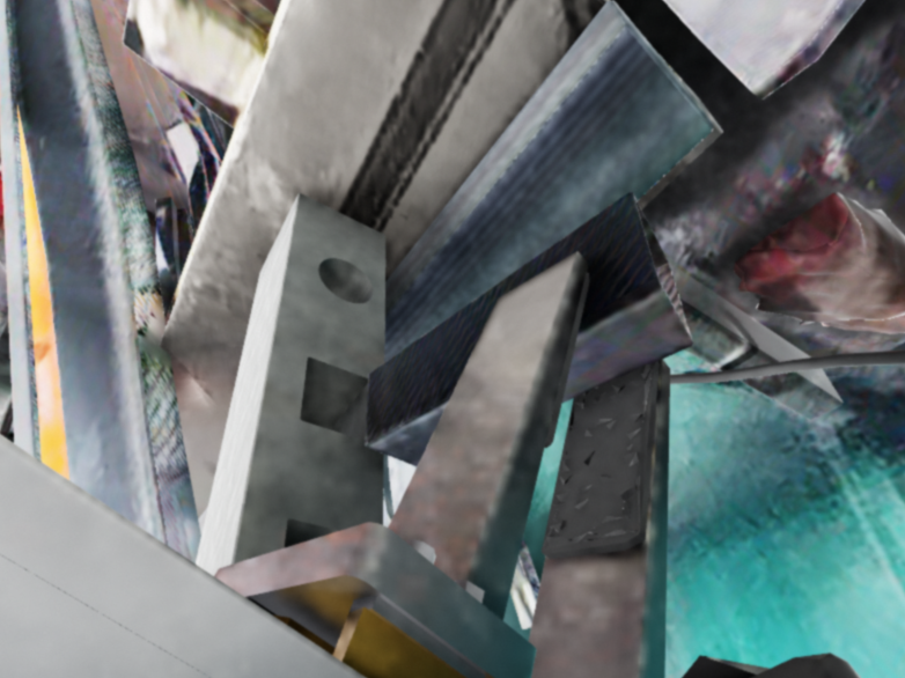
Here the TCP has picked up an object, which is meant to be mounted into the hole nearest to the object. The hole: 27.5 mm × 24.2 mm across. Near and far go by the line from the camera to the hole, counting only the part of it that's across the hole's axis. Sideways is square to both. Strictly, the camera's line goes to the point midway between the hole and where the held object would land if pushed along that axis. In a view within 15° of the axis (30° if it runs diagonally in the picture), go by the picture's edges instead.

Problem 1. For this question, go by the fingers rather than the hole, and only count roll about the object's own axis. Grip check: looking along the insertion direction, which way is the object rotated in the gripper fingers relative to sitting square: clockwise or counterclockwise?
Counterclockwise

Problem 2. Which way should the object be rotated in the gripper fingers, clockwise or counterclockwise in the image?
Clockwise

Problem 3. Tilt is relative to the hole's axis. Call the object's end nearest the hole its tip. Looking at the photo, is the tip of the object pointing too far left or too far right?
It's pointing too far left.

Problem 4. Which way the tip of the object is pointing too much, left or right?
It points too much to the left.

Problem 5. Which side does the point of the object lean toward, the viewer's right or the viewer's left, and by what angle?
The viewer's left, 14°

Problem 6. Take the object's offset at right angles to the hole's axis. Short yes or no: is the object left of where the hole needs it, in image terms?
No

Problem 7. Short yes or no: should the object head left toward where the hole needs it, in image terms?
Yes

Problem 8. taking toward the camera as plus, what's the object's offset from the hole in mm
+3.4 mm

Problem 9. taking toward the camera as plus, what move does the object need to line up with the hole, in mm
-3.4 mm

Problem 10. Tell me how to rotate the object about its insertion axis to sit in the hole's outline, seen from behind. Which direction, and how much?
Clockwise, 3 degrees
